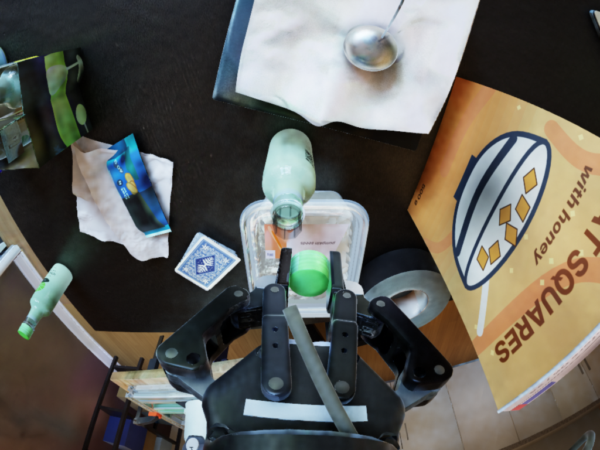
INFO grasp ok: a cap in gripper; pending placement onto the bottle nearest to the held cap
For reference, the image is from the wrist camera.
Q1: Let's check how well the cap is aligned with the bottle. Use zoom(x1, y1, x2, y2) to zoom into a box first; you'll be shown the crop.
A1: zoom(240, 200, 360, 320)
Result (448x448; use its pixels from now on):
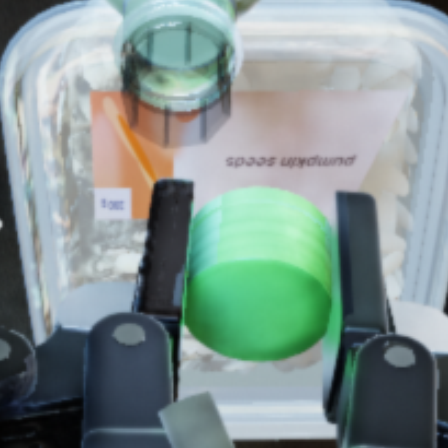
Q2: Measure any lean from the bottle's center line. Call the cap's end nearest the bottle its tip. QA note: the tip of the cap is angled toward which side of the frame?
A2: Right
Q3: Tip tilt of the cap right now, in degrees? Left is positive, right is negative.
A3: -4°
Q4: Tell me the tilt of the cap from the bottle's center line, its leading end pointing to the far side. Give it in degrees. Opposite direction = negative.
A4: 0
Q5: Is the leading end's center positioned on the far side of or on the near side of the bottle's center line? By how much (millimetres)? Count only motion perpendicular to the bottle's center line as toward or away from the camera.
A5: far side, 14.0 mm
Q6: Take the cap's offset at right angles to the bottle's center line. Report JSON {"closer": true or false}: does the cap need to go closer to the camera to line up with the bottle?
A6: {"closer": true}
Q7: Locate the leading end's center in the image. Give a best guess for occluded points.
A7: [260, 241]
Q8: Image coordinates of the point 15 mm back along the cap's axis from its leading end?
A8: [257, 302]
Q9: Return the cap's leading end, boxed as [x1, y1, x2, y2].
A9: [188, 185, 334, 292]
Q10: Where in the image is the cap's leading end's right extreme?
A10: [334, 243]
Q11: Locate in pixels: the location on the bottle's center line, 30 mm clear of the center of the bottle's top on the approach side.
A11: [173, 213]
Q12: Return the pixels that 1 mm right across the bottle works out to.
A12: 5.4
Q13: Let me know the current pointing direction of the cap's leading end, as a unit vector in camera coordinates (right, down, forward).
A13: [0.06, -0.58, 0.81]
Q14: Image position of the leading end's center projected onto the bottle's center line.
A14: [174, 181]
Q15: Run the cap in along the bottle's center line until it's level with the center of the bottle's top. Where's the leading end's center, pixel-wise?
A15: [256, 163]
